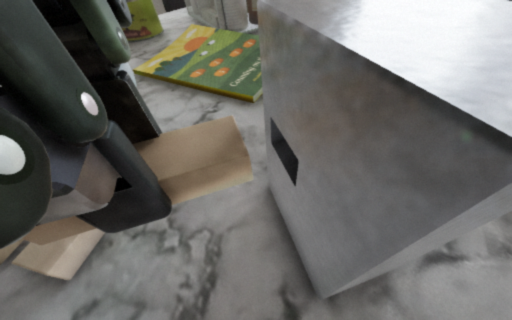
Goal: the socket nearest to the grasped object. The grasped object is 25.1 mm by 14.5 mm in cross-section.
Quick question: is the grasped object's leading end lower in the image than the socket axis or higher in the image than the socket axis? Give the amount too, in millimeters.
6.0 mm higher
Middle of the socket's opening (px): (282, 150)
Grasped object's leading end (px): (243, 146)
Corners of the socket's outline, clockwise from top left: (270, 115), (298, 160), (295, 187), (271, 143)
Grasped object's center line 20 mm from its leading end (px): (193, 160)
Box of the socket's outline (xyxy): [270, 115, 298, 187]
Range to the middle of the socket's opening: 7.8 cm
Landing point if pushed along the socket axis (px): (276, 136)
